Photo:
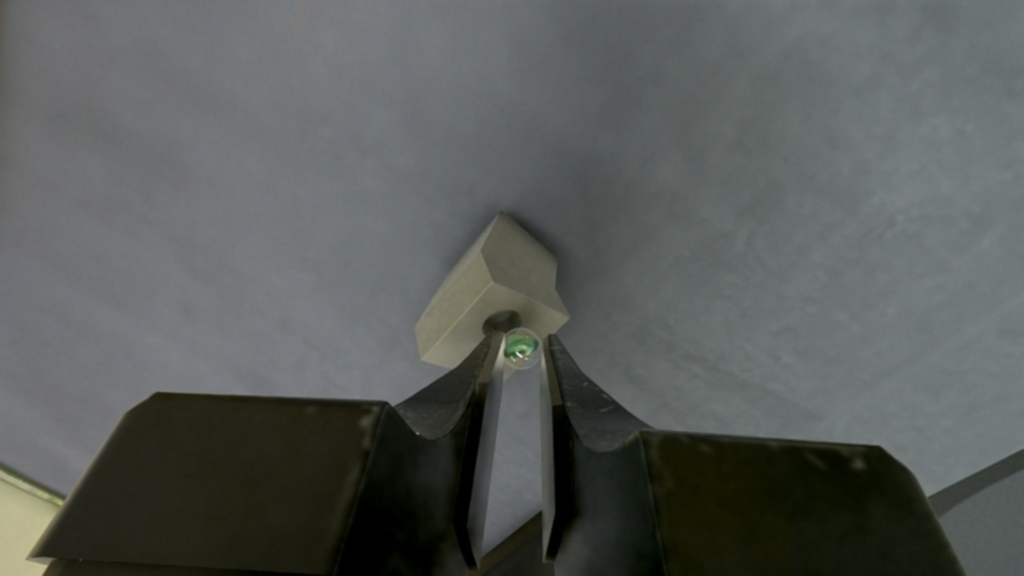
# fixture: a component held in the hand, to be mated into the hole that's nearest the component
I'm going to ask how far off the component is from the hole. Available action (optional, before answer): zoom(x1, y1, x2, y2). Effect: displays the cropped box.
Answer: zoom(450, 290, 560, 400)
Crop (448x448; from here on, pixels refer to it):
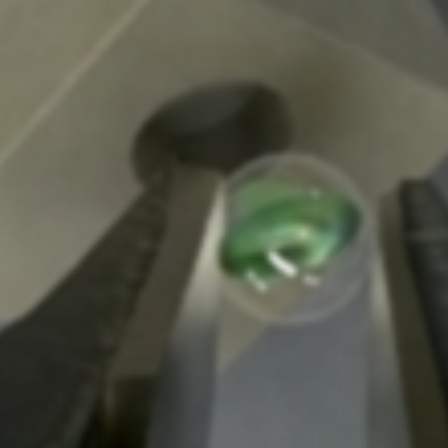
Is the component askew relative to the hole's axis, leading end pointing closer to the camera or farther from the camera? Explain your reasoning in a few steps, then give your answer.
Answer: Leading end at (265, 169)
10 mm back along its center line: (299, 269)
If it were straight, that would be at (301, 257)
The difference has a component of 11.7 px farther from the camera
At about 7.28 px/mm, that's 11.7 / 7.28 = 1.6 mm
Its tail end leans asin(1.6 / 10) = 9° that way, so its leading end points closer to the camera
So: closer
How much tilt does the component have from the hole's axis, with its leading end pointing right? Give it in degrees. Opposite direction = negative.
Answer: +3
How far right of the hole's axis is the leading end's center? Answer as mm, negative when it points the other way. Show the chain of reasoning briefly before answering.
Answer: Leading end at (265, 169), hole at (213, 142)
Gap along the axis ≈ 4.5 mm
Pushed straight in, it lands at (250, 132)
Its miss has a component of 38.1 px right
Scale that way ≈ 11.51 px/mm
Offset = 38.1 / 11.51 = 3.3 mm
So: +3.3
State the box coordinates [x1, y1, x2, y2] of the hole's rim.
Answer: [130, 80, 294, 201]
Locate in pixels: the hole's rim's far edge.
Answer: (234, 192)
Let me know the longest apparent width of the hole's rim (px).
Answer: 171
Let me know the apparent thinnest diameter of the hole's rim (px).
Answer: 111
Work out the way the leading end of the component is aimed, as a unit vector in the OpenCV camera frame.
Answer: [-0.28, -0.77, 0.58]
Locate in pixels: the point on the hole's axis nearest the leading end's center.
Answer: (228, 180)
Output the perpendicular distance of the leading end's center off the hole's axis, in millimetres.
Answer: 3.3
